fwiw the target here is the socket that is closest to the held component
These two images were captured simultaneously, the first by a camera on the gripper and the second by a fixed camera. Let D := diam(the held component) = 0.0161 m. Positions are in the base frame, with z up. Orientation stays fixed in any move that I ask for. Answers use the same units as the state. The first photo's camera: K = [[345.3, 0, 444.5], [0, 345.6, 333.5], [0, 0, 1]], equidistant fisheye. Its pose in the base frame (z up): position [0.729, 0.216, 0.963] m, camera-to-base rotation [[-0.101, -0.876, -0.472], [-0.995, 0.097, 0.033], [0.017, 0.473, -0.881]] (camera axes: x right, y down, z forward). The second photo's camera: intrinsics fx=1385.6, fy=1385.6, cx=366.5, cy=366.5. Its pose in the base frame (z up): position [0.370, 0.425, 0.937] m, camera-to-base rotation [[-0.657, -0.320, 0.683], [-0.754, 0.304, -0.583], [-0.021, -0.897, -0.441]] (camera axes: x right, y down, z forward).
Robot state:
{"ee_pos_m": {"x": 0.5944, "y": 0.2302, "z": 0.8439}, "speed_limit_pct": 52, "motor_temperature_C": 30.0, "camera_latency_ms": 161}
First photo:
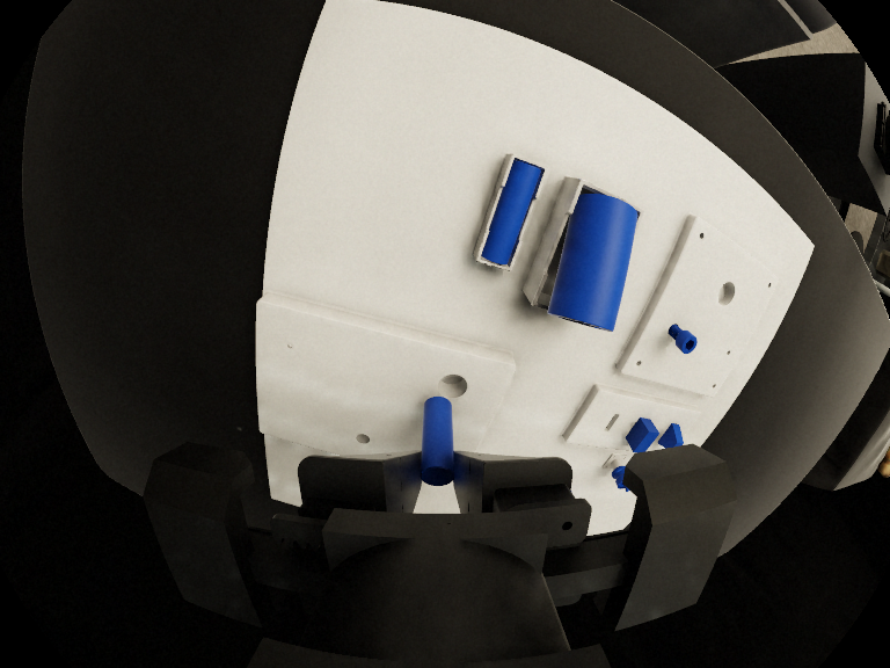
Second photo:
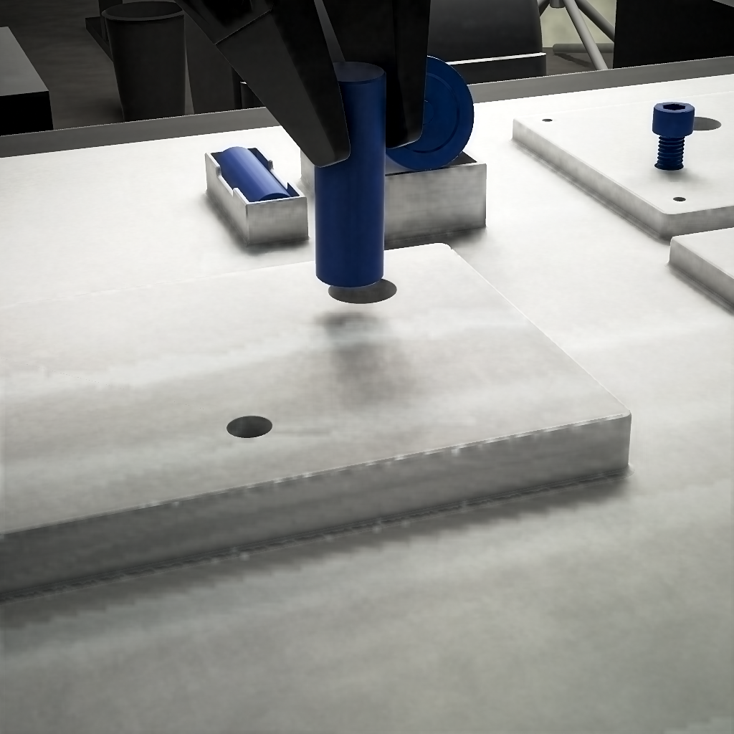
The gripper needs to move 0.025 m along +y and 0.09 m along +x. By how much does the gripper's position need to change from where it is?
{"x": 0.0900, "y": 0.0250, "z": 0.0000}
